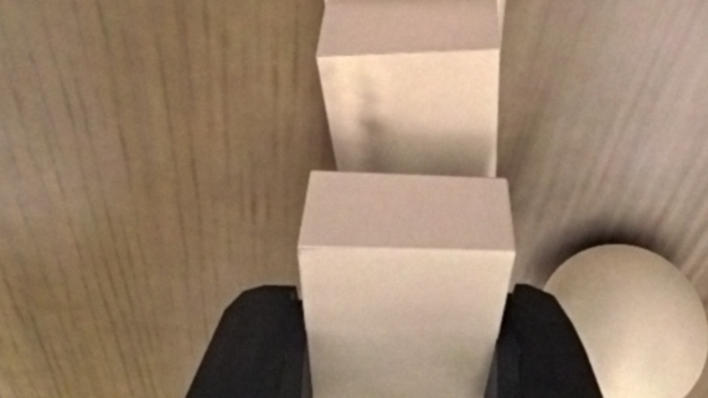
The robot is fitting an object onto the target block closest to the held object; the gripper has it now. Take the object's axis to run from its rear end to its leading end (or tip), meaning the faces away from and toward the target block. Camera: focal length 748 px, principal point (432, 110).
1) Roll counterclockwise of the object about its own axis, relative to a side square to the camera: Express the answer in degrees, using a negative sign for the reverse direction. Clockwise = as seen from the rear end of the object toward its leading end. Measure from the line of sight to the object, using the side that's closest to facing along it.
-1
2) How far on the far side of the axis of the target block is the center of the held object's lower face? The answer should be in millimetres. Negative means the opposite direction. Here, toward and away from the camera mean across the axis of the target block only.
13.3
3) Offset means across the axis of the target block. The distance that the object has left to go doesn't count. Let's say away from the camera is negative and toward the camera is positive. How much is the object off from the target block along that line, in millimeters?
-13.3 mm
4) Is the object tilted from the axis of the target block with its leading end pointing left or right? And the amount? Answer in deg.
1 degree right
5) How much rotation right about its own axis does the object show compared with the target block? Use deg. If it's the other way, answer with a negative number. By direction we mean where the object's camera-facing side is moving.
6
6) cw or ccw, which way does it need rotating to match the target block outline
ccw
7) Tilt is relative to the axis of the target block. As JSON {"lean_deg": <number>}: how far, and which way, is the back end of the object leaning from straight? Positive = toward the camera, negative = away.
{"lean_deg": 2}
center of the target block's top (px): (417, 183)
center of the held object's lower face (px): (402, 293)
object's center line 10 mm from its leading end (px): (401, 344)
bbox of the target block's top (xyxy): [312, 46, 501, 282]
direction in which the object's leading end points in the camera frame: [-0.01, -0.66, 0.75]
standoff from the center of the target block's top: 13.9 mm
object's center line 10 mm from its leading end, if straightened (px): (402, 345)
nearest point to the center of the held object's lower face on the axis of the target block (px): (418, 248)
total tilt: 2 degrees
